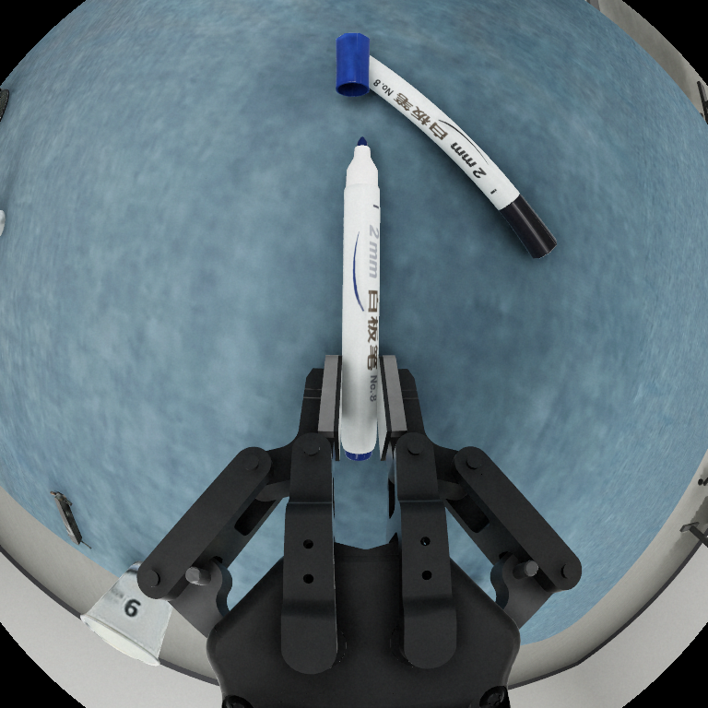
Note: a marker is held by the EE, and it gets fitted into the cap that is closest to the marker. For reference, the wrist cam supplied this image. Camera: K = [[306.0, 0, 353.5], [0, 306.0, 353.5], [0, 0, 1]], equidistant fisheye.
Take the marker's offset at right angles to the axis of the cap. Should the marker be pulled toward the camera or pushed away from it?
pulled
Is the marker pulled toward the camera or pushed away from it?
pushed
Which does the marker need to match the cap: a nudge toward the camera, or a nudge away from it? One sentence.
It needs a nudge toward the camera.
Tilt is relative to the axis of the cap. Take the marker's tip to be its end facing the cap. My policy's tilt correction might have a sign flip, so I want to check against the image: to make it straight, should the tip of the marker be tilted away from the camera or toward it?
The tip should be tilted toward the camera.
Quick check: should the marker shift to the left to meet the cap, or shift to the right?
It should shift to the left.
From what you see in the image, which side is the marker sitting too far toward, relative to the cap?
The right
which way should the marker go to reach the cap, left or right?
left
